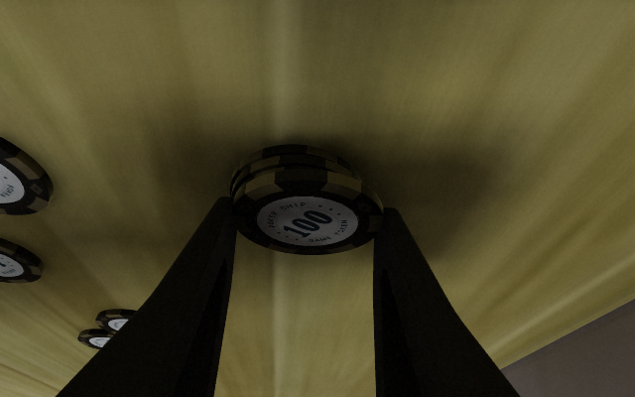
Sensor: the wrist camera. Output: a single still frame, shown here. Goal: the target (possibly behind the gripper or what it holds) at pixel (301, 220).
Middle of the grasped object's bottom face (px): [307, 213]
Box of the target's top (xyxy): [232, 175, 370, 255]
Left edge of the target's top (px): [231, 216]
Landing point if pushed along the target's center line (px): [308, 205]
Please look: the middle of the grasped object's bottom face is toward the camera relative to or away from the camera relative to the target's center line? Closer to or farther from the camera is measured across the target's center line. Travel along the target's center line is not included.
Toward
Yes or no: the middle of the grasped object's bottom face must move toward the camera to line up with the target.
No
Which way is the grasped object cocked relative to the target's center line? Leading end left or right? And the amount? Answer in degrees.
Left, 1 degree
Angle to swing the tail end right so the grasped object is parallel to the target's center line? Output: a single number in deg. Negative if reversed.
-1
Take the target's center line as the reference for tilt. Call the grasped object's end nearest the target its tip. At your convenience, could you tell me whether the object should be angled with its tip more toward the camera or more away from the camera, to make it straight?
Away
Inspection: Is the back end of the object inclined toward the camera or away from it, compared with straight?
The back end is inclined 5° away from the camera.
